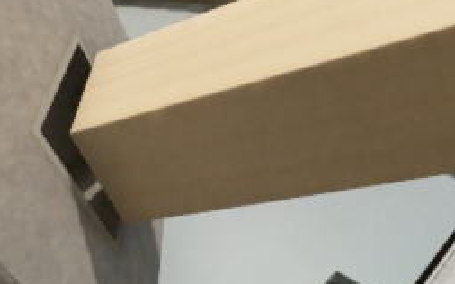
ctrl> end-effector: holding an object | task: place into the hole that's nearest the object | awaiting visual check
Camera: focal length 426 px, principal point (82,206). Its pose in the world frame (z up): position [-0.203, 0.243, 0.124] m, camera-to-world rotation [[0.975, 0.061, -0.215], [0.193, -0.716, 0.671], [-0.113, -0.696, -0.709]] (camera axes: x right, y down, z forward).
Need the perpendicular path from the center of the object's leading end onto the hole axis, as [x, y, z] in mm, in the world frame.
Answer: [-0.5, -1.5, 1.4]

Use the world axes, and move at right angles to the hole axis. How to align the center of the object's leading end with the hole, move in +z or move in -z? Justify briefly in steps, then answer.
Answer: Move down in the image ≈ -0.4 mm, along [0.31, -0.53, -0.79]
Move away from the camera ≈ -2.1 mm, along [0.19, 0.85, -0.49]
z: -0.4 × -0.79 + -2.1 × -0.49 = 1.3 mm
Answer: +z

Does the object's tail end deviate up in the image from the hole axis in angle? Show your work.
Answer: Leading end at (110,138)
50 mm back along its center line: (420,56)
If it were straight, that would be at (417,44)
The difference has a component of 12.2 px down in the image
At about 6.96 px/mm, that's 12.2 / 6.96 = 1.8 mm
Its tail end leans asin(1.8 / 50) = 2° that way, so its leading end points up in the image
Answer: no

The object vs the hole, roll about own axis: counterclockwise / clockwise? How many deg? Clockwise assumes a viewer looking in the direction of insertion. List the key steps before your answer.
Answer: Across its leading end, its midline runs from (83,89) to (132,179)
Matched to the hole, that would run from (84,87) to (132,180)
So it's rolled about 2° counterclockwise
Answer: counterclockwise, 2°

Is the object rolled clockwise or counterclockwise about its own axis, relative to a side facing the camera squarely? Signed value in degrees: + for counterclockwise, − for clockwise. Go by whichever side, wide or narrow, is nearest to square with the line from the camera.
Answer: 35

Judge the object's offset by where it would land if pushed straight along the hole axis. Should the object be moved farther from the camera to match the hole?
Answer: No

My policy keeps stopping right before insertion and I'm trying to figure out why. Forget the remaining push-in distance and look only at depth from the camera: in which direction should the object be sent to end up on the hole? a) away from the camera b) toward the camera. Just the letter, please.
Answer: b

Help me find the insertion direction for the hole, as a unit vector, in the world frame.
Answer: [-0.93, 0.00, -0.37]
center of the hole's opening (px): (96,140)
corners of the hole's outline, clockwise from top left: (78,41), (132,146), (115,242), (39,130)
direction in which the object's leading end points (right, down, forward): [-0.87, 0.16, 0.46]
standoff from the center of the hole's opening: 2.1 mm
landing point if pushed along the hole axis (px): (100,140)
